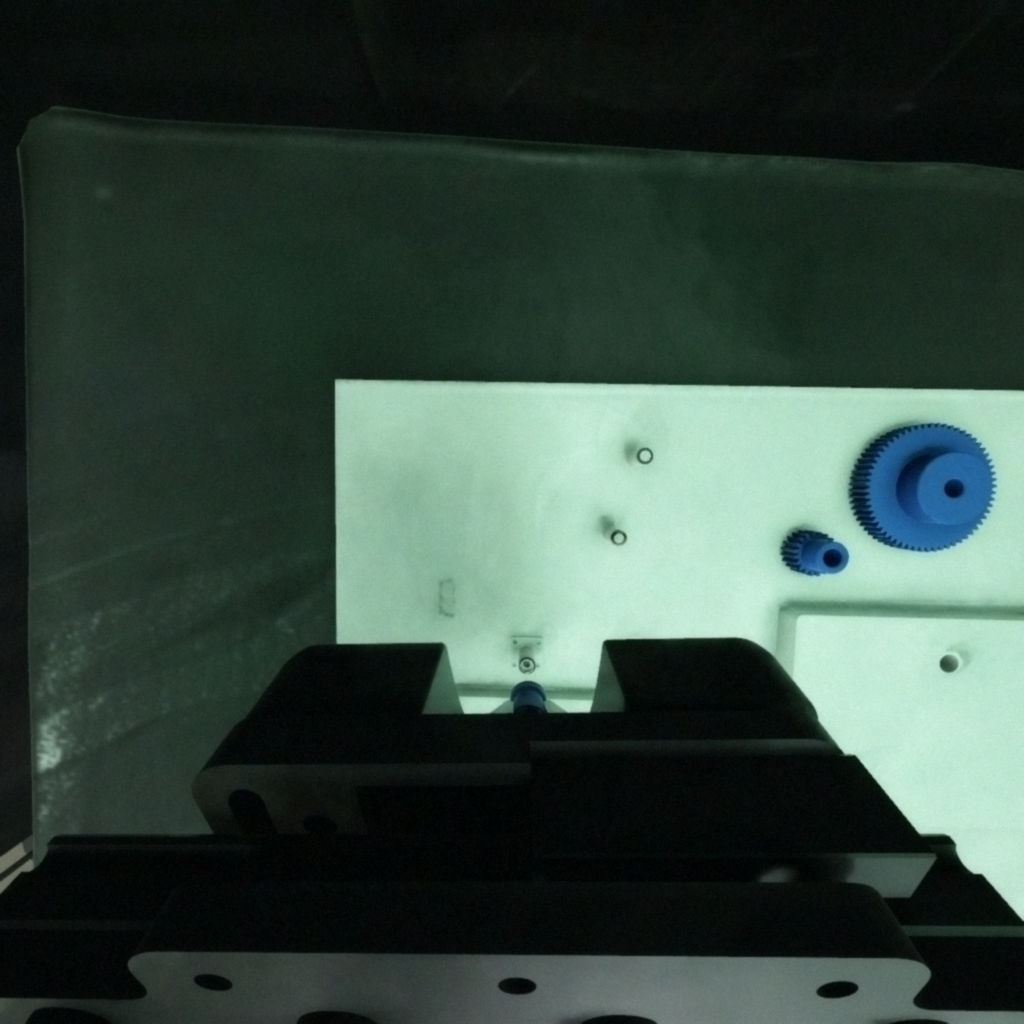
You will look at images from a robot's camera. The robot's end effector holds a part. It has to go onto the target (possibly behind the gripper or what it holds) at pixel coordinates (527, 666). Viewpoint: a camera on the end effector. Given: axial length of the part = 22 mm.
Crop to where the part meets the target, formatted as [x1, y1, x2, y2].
[470, 620, 600, 750]
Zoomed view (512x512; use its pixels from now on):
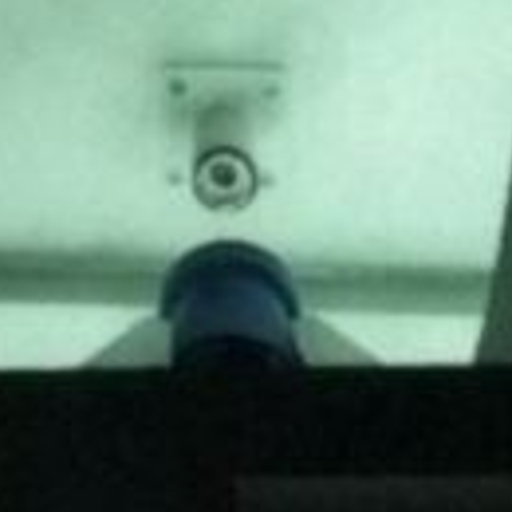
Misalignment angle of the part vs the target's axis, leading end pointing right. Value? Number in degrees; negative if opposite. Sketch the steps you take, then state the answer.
Leading end at x=229, y=302
10 mm back along its center line: x=230, y=366
If it were straight, that would be at x=231, y=358
The difference has a component of 1.6 px left
At about 10.59 px/mm, that's 1.6 / 10.59 = 0.2 mm
Its tail end leans asin(0.2 / 10) = 1° that way, so its leading end points right
Final answer: 1
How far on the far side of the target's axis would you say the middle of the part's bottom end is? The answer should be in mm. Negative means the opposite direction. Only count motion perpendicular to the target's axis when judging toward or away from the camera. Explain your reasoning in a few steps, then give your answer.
Leading end at x=229, y=302, target at x=225, y=181
Gap along the axis ≈ 35.6 mm
Pushed straight on, it lands at x=222, y=150
Its miss has a component of 31.7 px toward the camera
Scale that way ≈ 7.88 px/mm
Offset = 31.7 / 7.88 = 4.0 mm
Final answer: -4.0
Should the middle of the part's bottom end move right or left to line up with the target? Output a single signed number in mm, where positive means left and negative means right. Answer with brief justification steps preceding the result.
Leading end at x=229, y=302, target at x=225, y=181
Gap along the axis ≈ 35.6 mm
Pushed straight on, it lands at x=222, y=150
Its miss has a component of 1.1 px left
Scale that way ≈ 8.08 px/mm
Offset = 1.1 / 8.08 = 0.1 mm
Final answer: -0.1
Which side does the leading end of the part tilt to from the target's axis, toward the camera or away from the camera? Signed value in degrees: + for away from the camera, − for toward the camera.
-5
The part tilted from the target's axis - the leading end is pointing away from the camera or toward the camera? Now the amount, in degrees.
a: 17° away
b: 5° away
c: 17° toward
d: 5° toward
d
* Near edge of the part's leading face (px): x=226, y=236
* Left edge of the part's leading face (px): x=158, y=304
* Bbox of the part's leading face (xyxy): [158, 236, 300, 366]
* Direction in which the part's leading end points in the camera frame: [0.03, -0.15, 0.99]
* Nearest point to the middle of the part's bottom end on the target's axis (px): x=232, y=340
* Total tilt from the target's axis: 5°
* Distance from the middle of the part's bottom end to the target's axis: 4.0 mm
